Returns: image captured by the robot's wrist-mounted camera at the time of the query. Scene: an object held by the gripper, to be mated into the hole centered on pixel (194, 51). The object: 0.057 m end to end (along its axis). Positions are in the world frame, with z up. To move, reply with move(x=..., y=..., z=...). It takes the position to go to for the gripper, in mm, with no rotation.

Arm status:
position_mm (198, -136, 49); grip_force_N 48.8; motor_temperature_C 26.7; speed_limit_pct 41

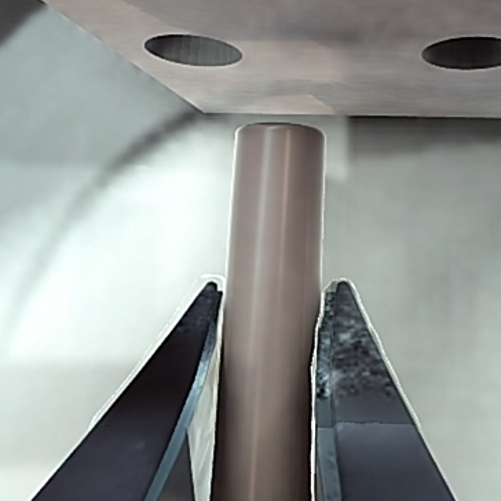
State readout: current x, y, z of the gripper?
(198, -136, 49)
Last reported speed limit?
41%
